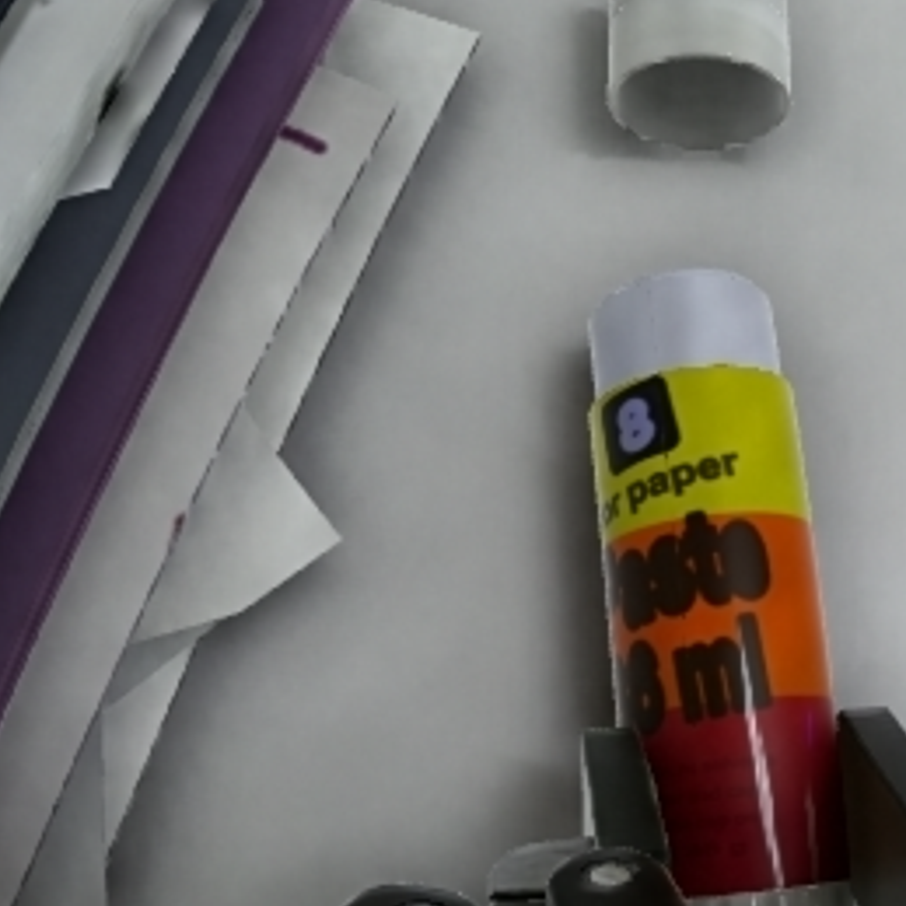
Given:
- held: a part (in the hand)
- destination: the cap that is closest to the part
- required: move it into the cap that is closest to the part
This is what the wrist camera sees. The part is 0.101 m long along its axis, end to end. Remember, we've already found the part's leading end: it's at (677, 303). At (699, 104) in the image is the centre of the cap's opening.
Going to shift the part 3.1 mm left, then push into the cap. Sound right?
No. That move goes the wrong way. Swing the part's back end 8° left, pivoting on its leading end. Move the part 3.1 mm right. Then push it straight in.
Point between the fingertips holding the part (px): (732, 785)
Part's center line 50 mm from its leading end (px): (718, 640)
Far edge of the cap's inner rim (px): (698, 147)
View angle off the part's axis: 65°
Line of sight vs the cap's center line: 58°
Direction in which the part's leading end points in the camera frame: [-0.06, -0.94, 0.33]
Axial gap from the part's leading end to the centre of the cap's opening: 34.0 mm
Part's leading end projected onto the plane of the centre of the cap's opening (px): (679, 105)
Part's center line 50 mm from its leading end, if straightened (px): (666, 643)
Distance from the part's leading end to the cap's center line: 3.1 mm
